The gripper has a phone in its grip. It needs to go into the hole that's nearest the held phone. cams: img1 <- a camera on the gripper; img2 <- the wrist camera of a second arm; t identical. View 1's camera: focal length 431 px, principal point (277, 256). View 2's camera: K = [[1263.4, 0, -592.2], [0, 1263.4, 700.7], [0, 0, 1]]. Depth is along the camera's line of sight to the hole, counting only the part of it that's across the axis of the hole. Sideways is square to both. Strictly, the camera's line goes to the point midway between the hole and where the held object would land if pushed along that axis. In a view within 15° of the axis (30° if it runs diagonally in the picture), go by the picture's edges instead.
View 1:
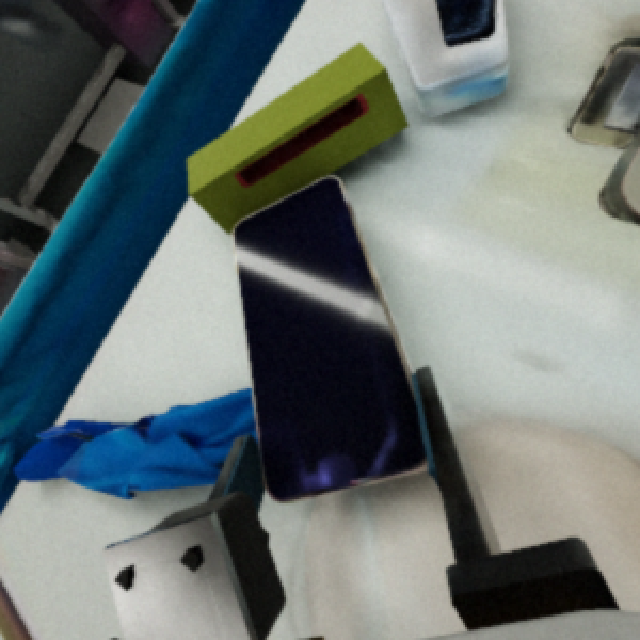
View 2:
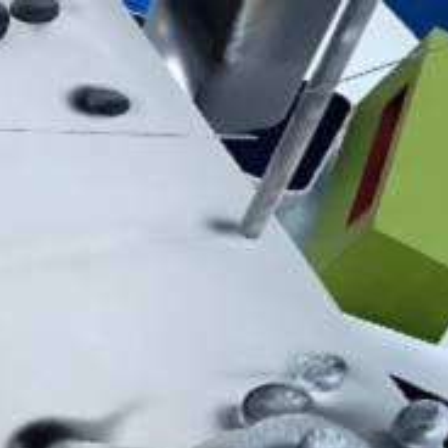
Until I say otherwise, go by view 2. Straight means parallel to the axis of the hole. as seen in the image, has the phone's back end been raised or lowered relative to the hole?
it's been lowered.

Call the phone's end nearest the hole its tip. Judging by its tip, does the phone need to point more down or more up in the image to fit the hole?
down

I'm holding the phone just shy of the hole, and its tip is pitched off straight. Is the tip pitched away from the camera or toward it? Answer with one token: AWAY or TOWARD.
TOWARD

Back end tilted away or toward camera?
away

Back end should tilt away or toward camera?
toward

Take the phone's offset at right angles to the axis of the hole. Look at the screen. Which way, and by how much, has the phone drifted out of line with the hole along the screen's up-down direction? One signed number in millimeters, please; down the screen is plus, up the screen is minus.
+9.0 mm

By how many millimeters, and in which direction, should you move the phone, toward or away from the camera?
36.6 mm toward the camera

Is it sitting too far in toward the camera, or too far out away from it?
Too far out away from it
